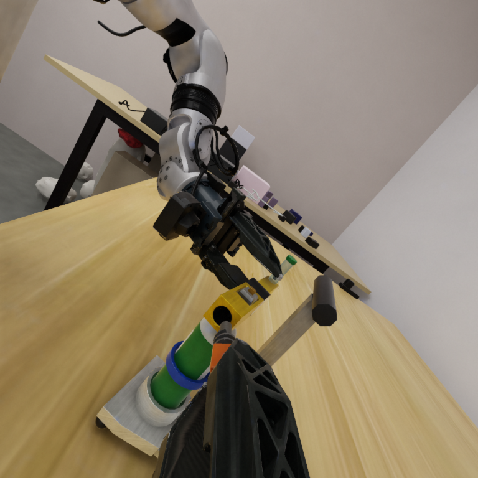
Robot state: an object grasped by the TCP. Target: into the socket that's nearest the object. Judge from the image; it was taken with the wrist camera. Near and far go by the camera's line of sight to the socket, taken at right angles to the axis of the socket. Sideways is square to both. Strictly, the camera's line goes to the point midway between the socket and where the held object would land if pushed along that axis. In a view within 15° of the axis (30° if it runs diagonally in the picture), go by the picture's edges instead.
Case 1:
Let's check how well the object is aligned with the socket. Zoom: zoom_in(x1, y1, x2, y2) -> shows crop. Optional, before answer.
zoom_in(170, 280, 270, 380)
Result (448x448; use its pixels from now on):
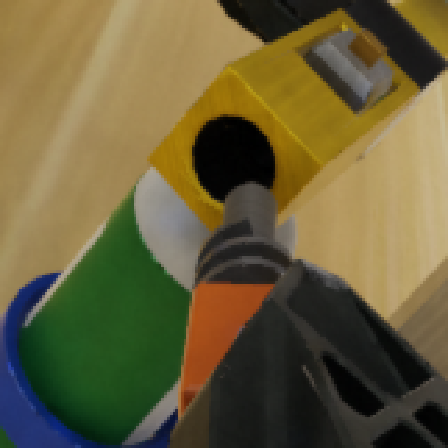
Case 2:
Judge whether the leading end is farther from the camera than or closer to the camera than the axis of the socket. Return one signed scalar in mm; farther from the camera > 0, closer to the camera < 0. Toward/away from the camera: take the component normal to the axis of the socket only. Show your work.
Leading end at (252, 188), socket at (232, 162)
Gap along the axis ≈ 3.9 mm
Pushed straight in, it lands at (265, 179)
Its miss has a component of 18.9 px closer to the camera
Scale that way ≈ 6.3 px/mm
Offset = 18.9 / 6.3 = 3.0 mm
=> -3.0
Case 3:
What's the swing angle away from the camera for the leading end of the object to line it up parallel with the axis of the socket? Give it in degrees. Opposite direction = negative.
-11
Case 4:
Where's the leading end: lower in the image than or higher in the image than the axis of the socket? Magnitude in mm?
4.4 mm lower
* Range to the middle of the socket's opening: 17.3 cm
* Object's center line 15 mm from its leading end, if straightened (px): (196, 228)
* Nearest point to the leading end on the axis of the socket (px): (218, 171)
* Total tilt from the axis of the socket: 27°
